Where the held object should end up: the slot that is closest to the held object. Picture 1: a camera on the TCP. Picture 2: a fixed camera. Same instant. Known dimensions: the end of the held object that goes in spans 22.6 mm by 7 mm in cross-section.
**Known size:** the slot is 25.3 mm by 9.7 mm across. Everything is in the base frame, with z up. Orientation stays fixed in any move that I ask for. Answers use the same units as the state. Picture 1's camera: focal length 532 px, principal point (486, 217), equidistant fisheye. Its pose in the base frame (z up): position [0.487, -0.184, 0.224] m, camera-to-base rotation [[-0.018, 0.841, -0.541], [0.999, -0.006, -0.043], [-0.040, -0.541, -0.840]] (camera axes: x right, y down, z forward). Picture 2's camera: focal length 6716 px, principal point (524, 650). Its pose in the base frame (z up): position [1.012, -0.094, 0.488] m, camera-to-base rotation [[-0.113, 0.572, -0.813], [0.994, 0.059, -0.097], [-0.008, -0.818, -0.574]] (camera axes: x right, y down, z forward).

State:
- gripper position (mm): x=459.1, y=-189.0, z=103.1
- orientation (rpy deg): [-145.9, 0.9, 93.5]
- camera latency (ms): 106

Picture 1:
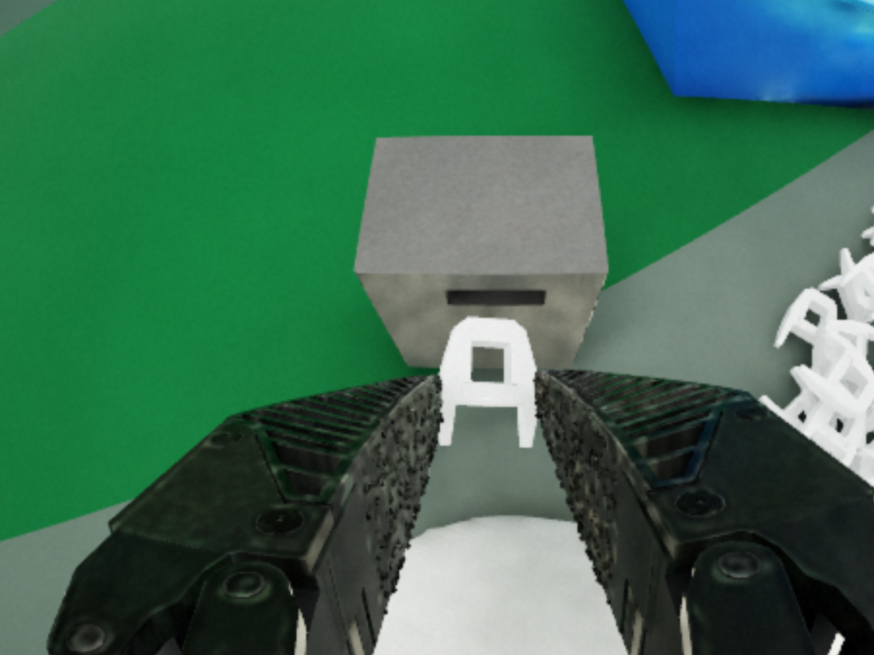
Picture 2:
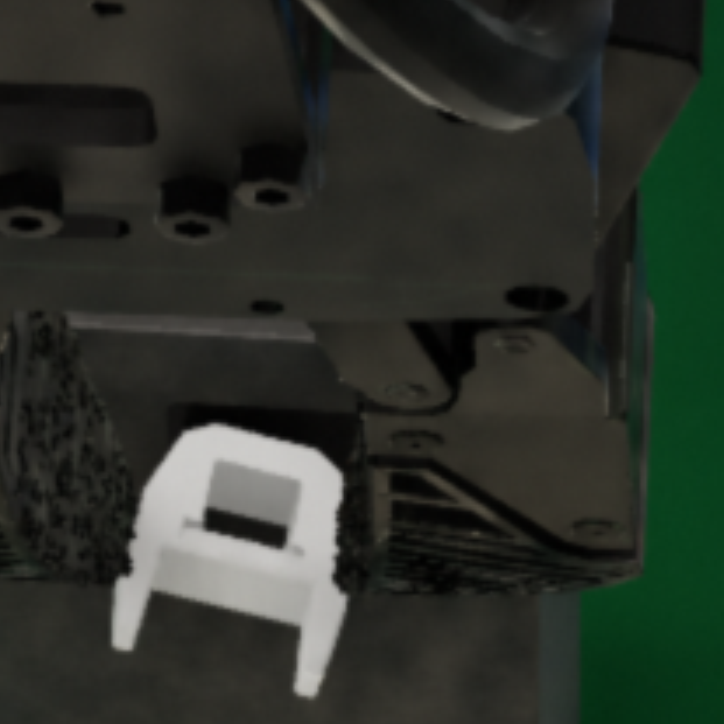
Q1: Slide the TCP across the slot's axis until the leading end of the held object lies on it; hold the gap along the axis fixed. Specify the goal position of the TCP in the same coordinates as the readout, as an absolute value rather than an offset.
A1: x=459.1, y=-187.5, z=99.3
